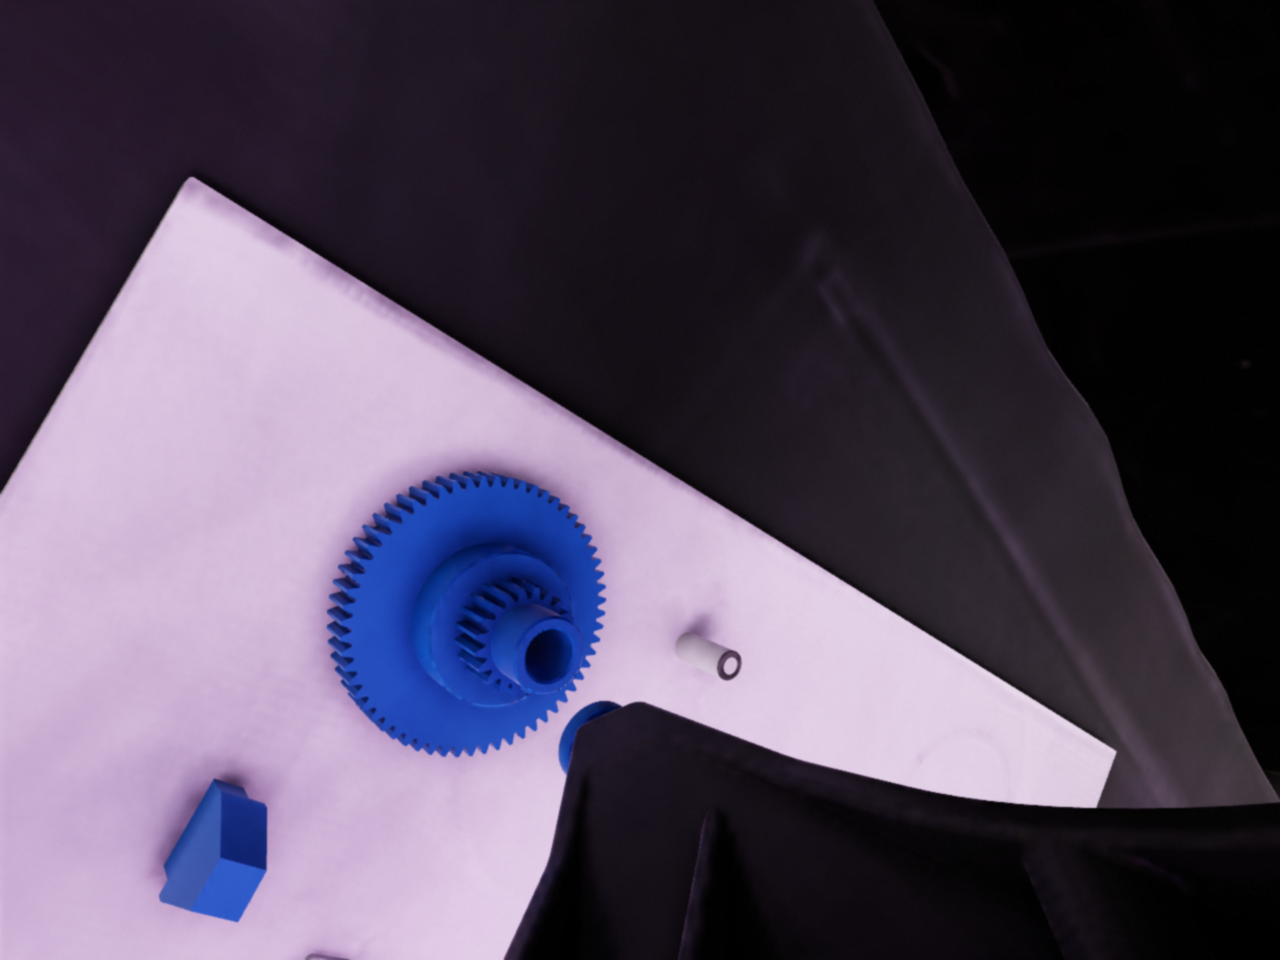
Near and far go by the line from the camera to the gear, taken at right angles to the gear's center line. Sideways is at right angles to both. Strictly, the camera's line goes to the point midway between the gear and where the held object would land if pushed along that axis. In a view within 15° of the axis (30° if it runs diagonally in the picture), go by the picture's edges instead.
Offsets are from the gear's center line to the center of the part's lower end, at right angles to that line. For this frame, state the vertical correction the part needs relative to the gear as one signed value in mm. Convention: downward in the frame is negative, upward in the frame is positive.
+8.4 mm
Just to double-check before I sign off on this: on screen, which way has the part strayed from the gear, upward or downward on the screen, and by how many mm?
Downward, 8.4 mm
